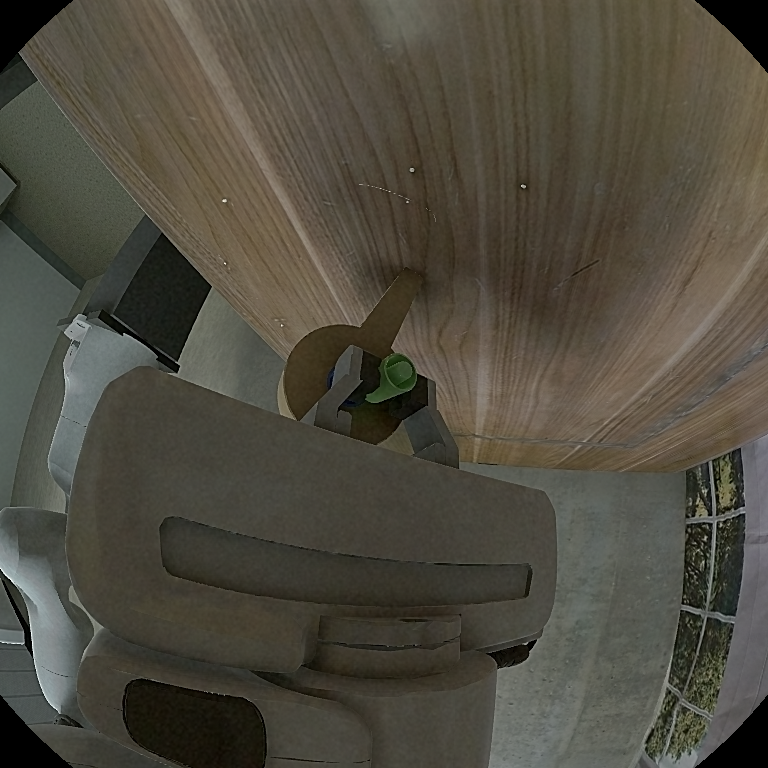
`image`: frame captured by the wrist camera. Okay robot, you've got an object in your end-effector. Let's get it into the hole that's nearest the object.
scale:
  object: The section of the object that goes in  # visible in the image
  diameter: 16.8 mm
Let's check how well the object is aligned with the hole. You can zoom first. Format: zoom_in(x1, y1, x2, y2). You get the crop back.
zoom_in(290, 320, 430, 460)
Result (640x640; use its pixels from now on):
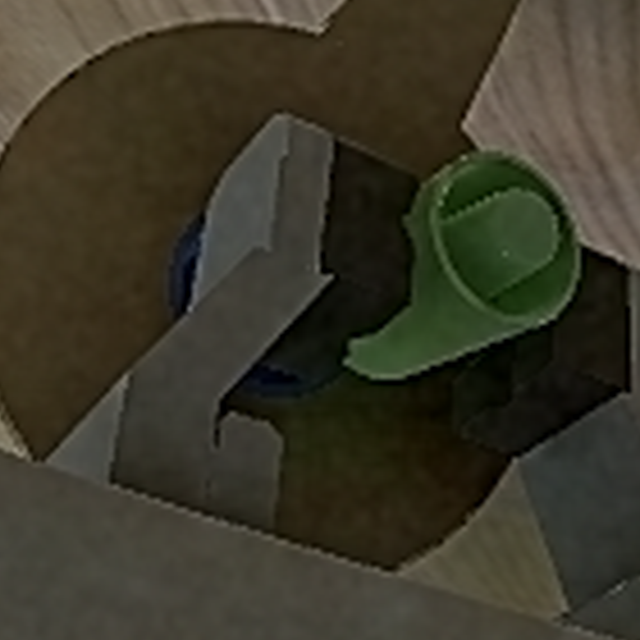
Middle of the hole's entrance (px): (273, 292)
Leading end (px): (376, 308)
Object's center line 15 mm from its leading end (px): (455, 265)
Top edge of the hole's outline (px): (276, 205)
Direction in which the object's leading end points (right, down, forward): [-0.54, 0.29, 0.79]
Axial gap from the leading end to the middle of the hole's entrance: 6.3 mm
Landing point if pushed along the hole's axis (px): (355, 323)
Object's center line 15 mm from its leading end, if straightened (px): (432, 265)

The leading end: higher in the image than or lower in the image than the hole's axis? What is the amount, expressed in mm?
2.4 mm lower

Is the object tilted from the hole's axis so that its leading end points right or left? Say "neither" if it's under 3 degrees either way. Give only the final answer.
Left

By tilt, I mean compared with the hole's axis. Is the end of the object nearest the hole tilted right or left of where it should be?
left

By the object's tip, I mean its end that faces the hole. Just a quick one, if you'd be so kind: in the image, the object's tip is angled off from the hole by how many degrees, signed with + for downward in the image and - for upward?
+2°

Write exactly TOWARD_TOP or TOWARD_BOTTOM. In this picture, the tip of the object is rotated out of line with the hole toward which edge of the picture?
TOWARD_BOTTOM
